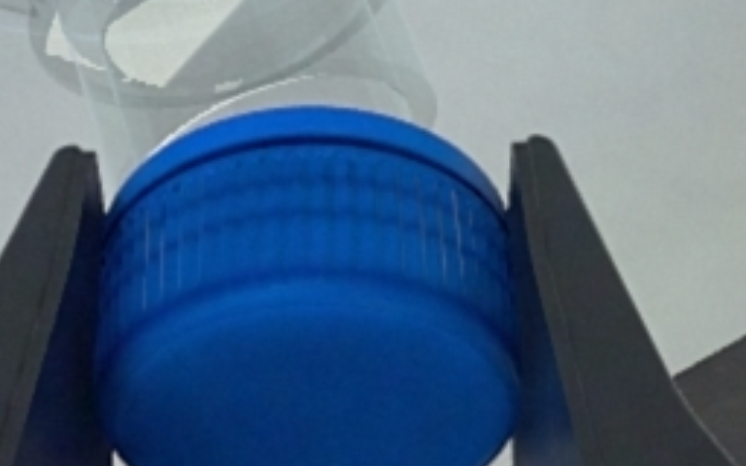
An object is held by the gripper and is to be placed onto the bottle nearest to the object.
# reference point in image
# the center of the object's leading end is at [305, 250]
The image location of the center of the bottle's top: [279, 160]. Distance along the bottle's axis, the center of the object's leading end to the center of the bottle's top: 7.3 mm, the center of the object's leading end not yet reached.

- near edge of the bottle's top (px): [251, 79]
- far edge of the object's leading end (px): [332, 368]
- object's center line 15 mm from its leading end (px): [311, 408]
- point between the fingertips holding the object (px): [317, 203]
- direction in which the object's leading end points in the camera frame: [-0.02, -0.77, 0.64]
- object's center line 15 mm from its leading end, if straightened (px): [365, 424]
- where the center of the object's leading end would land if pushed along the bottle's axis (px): [278, 171]
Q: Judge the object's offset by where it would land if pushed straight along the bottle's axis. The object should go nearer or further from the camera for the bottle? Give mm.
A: Nearer, 1.8 mm.
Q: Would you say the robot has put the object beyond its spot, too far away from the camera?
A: Yes
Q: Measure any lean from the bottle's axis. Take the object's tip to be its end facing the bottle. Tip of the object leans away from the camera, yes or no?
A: Yes
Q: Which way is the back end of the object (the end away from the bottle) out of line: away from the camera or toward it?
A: Toward it
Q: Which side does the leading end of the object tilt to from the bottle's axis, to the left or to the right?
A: right
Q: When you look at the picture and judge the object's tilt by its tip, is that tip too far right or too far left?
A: The tip is too far right.
